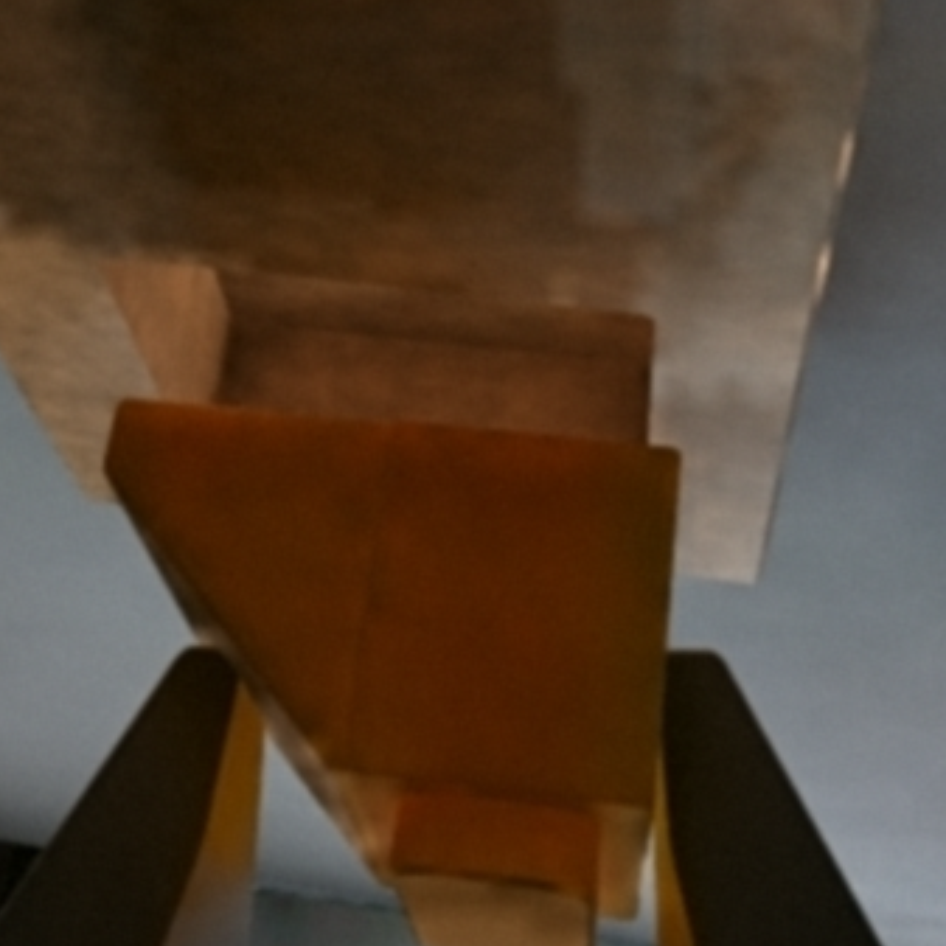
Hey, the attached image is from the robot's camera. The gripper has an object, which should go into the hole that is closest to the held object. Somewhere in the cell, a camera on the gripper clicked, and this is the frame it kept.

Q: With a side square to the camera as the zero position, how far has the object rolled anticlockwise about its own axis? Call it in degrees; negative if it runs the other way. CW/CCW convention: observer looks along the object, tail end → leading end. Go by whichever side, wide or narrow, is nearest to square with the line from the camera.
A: 7

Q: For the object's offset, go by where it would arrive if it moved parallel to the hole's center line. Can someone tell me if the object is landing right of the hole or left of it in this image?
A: It's landing right of it.

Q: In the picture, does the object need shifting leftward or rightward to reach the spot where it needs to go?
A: It needs shifting leftward.

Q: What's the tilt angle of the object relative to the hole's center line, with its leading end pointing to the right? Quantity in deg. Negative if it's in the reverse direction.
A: -1

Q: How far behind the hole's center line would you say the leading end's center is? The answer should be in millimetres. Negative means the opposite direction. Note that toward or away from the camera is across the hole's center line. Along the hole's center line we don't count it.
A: -11.1

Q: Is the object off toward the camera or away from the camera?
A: toward the camera

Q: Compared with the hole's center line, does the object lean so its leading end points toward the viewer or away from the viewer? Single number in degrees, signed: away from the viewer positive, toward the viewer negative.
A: 0

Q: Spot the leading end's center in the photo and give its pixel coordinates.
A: [413, 521]

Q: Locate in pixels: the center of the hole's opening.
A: [394, 404]

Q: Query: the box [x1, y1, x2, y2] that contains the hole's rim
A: [93, 256, 654, 528]

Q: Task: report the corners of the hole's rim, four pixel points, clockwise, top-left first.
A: [93, 256], [654, 313], [644, 528], [196, 473]

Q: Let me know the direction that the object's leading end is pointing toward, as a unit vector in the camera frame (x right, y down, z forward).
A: [0.14, -0.85, 0.50]

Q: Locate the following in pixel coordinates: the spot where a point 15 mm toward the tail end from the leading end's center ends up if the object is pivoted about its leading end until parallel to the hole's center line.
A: [373, 762]

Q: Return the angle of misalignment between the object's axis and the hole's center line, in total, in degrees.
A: 1
